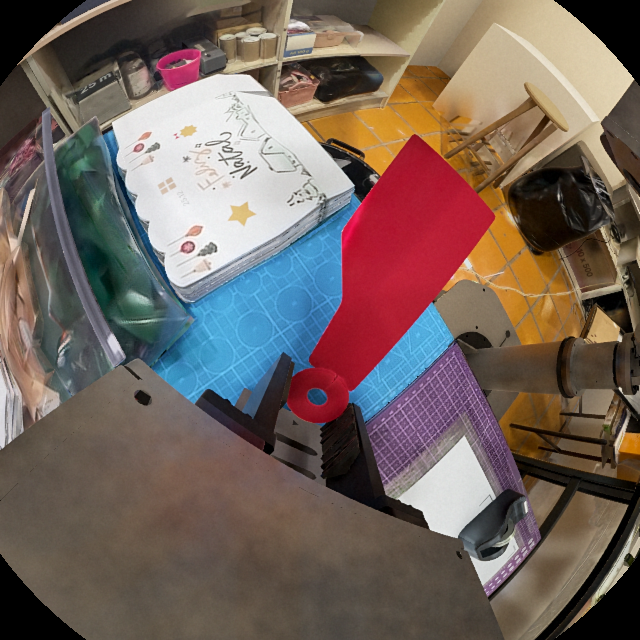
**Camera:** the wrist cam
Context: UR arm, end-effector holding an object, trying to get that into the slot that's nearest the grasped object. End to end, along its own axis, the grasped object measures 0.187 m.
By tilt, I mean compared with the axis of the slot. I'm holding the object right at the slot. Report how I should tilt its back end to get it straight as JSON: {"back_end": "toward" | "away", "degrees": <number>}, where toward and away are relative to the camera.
{"back_end": "toward", "degrees": 6}

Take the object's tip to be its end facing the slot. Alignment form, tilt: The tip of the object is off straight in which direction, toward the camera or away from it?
The tip is off straight by 6° toward the camera.

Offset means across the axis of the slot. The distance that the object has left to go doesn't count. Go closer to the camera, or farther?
Farther.

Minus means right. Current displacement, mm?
2.9 mm

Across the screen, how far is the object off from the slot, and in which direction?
2.9 mm to the left

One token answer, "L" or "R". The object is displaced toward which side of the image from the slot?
L
